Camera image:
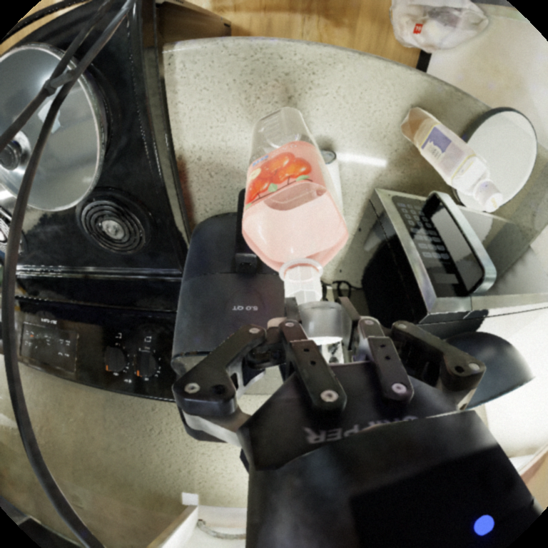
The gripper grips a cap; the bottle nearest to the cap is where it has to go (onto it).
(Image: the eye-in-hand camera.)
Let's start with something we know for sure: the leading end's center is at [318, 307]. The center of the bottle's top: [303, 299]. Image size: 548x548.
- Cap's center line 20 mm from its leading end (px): [319, 337]
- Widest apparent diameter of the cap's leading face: 46 px
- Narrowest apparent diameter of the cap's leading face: 14 px
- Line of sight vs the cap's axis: 73°
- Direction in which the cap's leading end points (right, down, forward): [0.00, -0.90, 0.43]
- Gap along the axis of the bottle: 8.5 mm
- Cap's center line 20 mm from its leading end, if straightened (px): [321, 335]
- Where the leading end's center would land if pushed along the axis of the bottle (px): [316, 297]
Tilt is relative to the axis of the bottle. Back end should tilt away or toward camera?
toward
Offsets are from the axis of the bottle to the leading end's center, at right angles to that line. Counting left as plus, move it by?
9.1 mm
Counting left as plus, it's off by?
-9.1 mm
